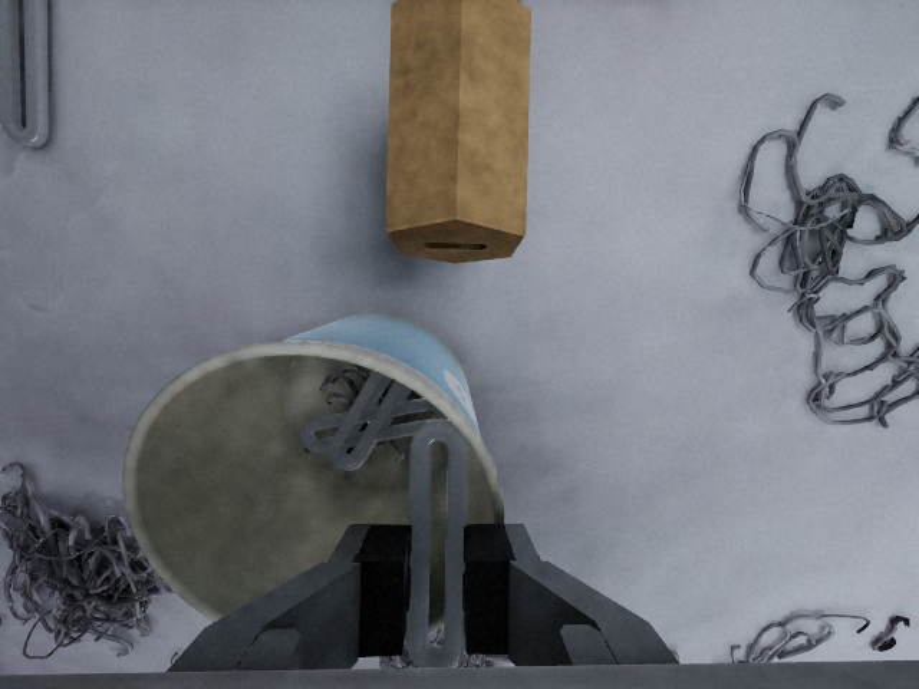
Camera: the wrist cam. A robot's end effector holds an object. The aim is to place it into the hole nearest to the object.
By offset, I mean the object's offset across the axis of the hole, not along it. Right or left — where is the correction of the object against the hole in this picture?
Right
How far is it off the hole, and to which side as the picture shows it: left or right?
2.6 mm to the left
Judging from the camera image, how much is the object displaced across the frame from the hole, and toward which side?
2.6 mm toward the left
